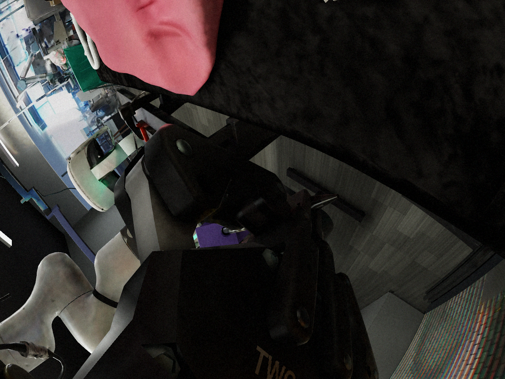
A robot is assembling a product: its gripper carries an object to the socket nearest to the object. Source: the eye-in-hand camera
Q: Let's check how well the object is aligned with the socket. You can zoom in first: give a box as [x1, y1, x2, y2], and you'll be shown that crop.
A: [180, 190, 280, 290]
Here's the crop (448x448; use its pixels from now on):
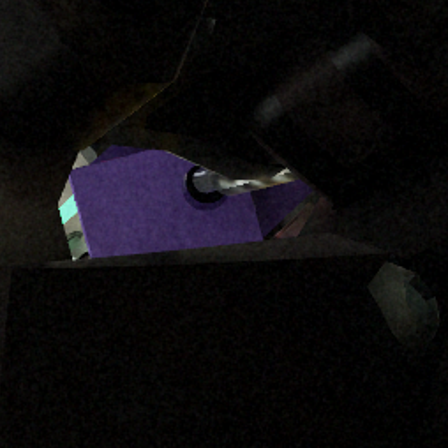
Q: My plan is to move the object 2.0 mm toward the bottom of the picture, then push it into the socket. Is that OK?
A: No. Swing the object's back end 25 degrees to the left and 9 degrees toward the bottom of the picture, pivoting on its leading end. Then make that move, and guide it straight in.
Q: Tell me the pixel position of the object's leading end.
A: (204, 180)
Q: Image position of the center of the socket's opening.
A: (205, 187)
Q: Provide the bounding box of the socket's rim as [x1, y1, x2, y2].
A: [181, 163, 229, 210]
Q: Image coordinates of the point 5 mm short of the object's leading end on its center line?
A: (213, 177)
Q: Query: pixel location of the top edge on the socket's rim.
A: (205, 163)
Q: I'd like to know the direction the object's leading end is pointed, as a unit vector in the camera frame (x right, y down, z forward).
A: [-0.51, 0.27, 0.81]
